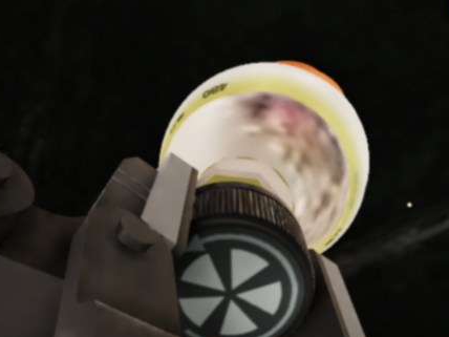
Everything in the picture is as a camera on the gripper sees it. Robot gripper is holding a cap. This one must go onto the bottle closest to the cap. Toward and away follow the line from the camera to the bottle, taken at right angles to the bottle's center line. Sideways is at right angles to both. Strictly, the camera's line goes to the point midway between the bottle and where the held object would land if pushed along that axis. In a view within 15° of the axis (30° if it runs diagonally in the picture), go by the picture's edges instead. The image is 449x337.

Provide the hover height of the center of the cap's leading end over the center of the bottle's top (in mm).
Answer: 4.0 mm

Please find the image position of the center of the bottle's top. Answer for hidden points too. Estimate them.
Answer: [232, 225]

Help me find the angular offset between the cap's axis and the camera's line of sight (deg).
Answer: 28°

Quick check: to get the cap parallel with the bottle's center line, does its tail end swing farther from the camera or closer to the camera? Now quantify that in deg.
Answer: Closer, 2°

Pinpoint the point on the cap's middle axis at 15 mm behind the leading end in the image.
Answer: [229, 290]

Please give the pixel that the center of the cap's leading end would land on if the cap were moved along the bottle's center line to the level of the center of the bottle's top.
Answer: [232, 245]

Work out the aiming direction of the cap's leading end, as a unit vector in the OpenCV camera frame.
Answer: [-0.02, -0.38, 0.92]

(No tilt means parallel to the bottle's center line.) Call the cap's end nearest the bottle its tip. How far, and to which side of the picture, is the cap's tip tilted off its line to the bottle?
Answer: 12° to the left

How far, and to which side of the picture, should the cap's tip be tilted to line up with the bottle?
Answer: 12° to the right

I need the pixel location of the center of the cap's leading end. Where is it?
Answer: [229, 251]

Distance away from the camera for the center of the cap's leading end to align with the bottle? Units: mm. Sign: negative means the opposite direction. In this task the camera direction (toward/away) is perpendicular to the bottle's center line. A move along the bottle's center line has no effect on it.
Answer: -4.1

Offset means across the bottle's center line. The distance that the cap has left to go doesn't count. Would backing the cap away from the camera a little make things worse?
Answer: Yes
